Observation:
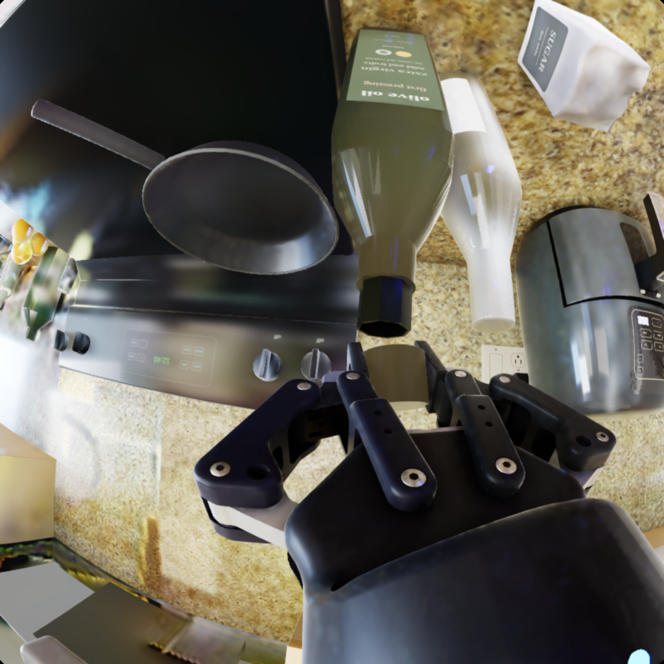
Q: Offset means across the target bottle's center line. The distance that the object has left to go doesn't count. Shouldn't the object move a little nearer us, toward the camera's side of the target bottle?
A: Yes
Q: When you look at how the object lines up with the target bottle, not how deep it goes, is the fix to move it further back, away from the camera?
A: No
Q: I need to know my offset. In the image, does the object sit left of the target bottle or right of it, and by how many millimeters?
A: Right of it, 5.1 mm
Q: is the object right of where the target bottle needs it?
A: yes
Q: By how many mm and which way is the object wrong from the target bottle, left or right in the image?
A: 5.1 mm right
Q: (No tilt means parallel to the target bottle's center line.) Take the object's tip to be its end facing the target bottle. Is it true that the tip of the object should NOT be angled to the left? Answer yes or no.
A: yes
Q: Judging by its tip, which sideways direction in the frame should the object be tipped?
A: Right
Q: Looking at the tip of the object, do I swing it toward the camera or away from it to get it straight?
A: Toward
